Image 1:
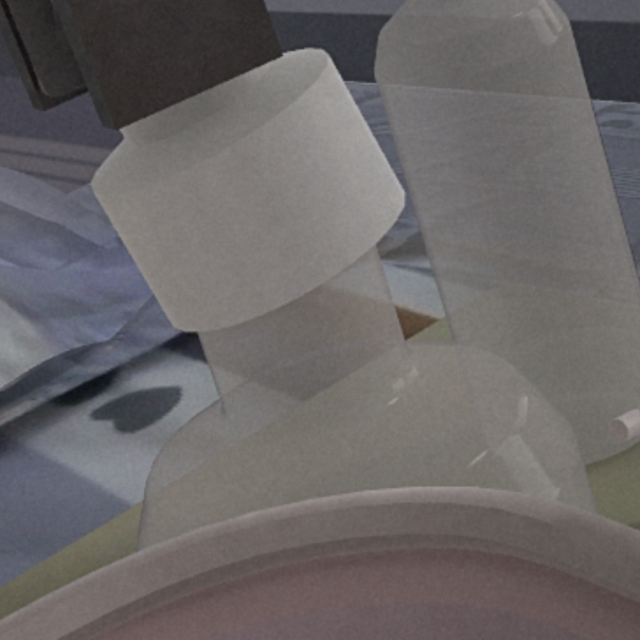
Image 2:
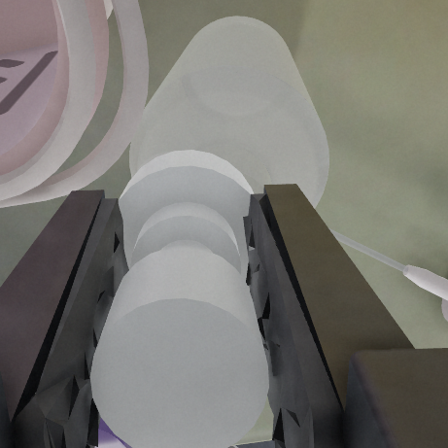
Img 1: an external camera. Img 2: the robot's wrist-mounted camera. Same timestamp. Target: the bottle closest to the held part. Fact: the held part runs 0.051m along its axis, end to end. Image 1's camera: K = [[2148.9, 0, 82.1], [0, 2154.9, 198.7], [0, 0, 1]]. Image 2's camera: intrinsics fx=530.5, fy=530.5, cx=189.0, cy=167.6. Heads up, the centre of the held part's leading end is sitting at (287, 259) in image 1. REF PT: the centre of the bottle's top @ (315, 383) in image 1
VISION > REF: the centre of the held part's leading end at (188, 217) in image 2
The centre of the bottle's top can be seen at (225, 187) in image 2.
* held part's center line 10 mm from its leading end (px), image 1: (239, 168)

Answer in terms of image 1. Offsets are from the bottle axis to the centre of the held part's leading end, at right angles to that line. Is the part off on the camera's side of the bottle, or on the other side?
the camera's side

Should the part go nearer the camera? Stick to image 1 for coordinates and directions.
No

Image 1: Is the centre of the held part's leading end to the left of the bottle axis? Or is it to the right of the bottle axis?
right

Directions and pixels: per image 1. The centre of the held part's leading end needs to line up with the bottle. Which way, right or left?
left
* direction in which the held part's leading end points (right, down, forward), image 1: [0.47, 0.85, 0.24]
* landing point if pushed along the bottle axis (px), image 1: (333, 403)
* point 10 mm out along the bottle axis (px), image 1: (286, 292)

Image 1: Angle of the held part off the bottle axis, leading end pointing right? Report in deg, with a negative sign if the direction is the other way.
9

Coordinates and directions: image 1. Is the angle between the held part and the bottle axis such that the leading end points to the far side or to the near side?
near side

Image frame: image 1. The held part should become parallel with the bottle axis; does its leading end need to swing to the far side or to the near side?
far side
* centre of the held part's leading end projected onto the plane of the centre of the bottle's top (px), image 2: (196, 183)
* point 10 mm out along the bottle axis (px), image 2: (223, 208)
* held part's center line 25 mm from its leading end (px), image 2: (184, 276)
